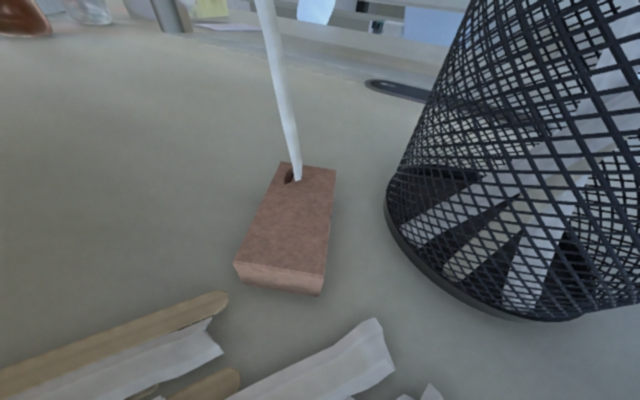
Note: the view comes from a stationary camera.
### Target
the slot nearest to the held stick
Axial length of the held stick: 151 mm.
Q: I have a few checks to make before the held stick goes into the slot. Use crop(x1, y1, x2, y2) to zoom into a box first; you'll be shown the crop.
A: crop(230, 80, 370, 220)
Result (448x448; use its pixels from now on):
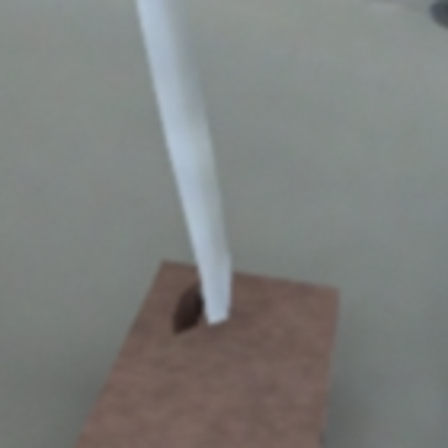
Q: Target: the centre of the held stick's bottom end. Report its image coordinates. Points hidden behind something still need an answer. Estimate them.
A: (222, 301)
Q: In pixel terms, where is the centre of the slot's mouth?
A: (190, 307)
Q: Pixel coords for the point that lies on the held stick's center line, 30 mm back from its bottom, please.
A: (171, 58)
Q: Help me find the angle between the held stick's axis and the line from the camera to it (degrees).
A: 50 degrees
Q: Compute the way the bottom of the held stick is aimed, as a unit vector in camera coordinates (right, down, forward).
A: [0.08, 0.66, 0.75]
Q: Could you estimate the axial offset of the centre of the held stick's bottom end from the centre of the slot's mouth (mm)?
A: 2.4 mm
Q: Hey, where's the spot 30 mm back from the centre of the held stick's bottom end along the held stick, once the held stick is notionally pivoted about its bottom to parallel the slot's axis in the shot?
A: (228, 54)
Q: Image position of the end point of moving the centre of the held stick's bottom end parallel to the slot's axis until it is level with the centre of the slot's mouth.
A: (222, 316)
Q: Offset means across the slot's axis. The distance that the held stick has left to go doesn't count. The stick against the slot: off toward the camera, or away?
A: toward the camera
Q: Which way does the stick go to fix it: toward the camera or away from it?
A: Away from the camera, 1.7 mm.
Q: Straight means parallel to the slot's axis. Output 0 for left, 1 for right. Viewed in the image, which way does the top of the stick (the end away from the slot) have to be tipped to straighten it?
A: 1
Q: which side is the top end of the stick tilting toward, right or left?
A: left
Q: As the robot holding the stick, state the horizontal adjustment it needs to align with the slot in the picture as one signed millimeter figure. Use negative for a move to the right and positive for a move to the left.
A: +4.3 mm
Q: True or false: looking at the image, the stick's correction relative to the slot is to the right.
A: False
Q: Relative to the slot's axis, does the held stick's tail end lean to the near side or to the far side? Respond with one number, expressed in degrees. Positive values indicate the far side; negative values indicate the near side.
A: -1
